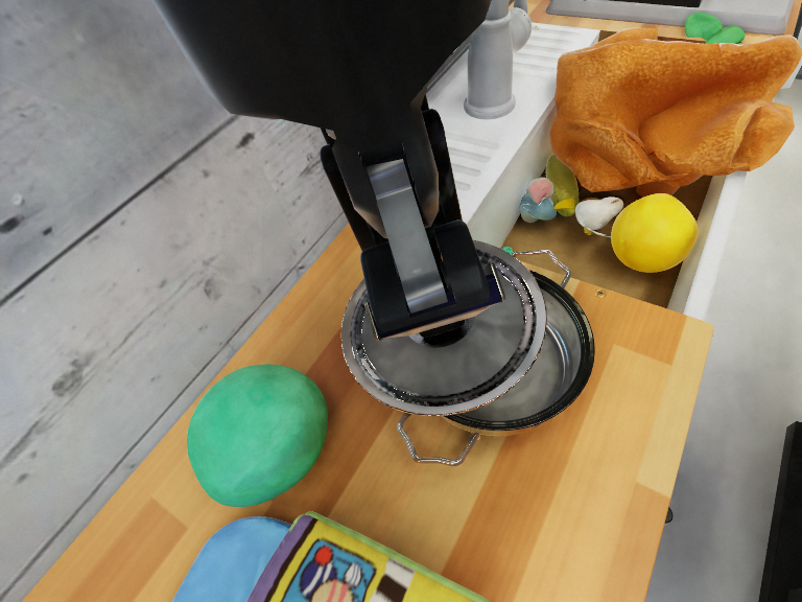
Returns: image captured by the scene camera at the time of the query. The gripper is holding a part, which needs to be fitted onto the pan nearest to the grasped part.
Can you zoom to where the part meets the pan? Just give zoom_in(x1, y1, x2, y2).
zoom_in(90, 120, 550, 580)
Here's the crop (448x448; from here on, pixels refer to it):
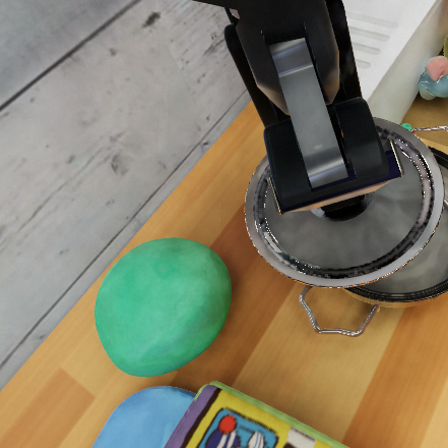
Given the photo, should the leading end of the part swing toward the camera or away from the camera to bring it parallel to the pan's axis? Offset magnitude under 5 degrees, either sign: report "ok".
ok
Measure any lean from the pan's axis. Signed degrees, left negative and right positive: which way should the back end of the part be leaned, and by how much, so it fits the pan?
+5°
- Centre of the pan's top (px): (391, 210)
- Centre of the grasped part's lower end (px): (340, 194)
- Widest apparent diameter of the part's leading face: 174 px
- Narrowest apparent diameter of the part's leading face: 146 px
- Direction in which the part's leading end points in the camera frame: [0.23, 0.56, 0.79]
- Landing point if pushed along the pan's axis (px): (343, 214)
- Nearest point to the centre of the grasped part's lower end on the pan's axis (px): (392, 190)
